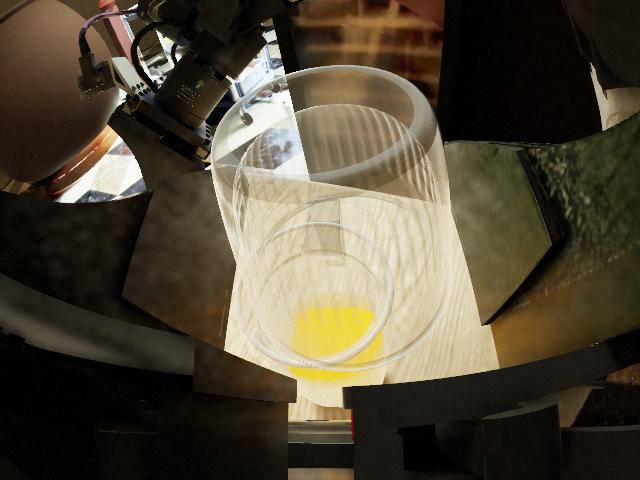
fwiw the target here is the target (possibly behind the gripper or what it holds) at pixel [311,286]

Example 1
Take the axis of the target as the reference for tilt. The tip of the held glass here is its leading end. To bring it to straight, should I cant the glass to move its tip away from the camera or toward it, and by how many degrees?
Tip away from the camera, 2°
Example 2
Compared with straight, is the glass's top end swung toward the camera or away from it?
The top end is swung away from the camera.
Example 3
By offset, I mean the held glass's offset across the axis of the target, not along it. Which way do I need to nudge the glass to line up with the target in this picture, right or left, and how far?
Left, 17.9 mm
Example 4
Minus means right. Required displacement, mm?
17.9 mm
